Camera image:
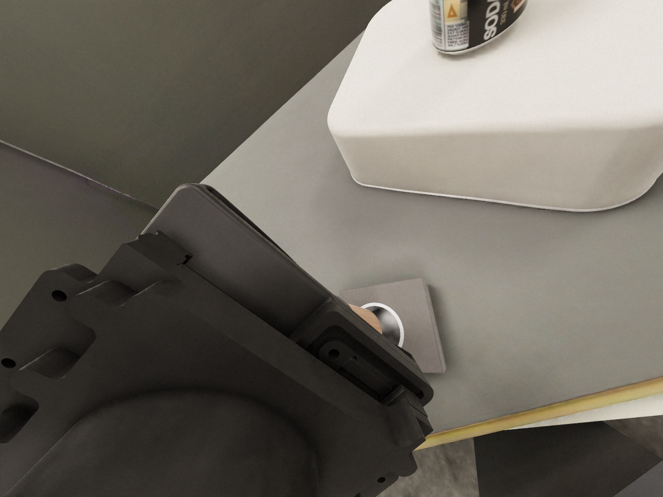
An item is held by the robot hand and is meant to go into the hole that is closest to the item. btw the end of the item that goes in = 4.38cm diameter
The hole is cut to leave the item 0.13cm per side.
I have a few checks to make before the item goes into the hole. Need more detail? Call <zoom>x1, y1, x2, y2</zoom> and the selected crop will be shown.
<zoom>320, 270, 440, 390</zoom>
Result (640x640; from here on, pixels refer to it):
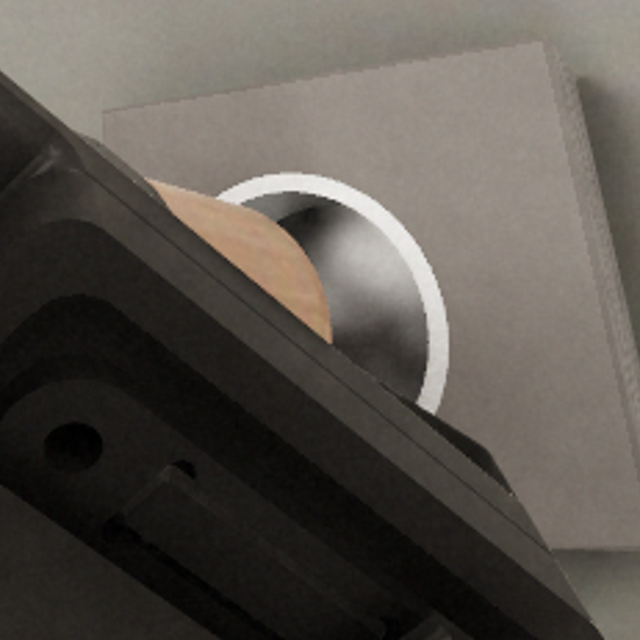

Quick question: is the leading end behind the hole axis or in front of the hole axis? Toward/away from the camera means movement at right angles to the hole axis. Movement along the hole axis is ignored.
behind

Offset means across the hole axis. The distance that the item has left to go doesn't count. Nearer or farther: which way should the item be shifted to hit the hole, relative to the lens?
Nearer

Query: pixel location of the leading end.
(212, 327)

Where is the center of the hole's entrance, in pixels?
(292, 327)

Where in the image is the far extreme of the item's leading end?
(105, 324)

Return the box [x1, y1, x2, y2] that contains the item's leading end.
[105, 201, 331, 462]

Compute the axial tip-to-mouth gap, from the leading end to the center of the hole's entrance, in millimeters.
2 mm

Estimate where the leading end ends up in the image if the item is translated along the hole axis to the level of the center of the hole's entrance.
(216, 327)
